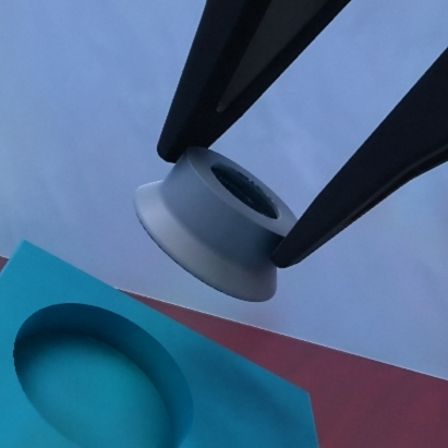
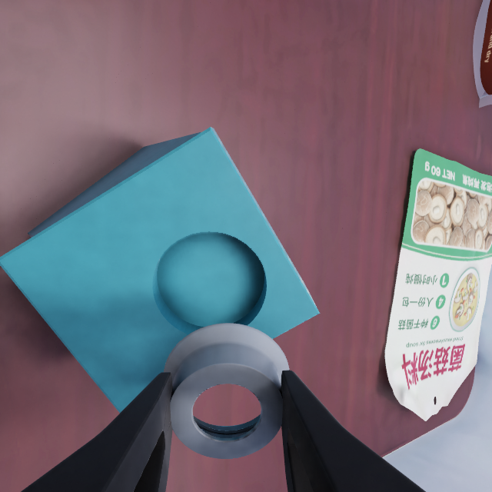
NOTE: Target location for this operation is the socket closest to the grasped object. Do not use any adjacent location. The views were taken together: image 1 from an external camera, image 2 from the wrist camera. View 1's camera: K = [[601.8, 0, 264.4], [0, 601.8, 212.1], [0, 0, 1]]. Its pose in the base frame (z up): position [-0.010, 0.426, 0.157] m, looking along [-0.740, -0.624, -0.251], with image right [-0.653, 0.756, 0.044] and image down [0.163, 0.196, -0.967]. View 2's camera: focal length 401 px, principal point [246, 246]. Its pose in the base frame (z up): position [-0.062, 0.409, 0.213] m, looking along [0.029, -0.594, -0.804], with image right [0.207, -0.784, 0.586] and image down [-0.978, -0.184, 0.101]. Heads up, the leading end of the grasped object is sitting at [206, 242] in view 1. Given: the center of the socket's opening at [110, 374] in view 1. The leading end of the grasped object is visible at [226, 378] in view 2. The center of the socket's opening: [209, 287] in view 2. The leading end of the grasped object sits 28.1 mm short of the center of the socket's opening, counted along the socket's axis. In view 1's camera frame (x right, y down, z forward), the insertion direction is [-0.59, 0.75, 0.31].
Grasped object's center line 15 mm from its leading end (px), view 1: [246, 190]
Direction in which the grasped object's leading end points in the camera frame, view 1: [-0.60, 0.75, 0.27]
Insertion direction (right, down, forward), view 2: [-0.04, -0.26, 0.96]
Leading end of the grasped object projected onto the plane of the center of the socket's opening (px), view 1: [140, 328]
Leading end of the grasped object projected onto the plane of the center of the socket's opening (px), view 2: [227, 334]
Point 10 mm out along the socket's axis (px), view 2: [208, 298]

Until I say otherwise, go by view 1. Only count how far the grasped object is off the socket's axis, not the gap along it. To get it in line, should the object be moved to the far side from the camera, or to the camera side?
To the camera side, 19.7 mm.
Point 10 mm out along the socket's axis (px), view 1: [135, 341]

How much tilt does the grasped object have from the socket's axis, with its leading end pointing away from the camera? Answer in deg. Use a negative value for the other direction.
-2

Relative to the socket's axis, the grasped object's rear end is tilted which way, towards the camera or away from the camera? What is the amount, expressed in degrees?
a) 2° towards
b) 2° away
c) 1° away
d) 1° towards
b
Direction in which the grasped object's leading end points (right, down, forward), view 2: [-0.05, -0.31, 0.95]
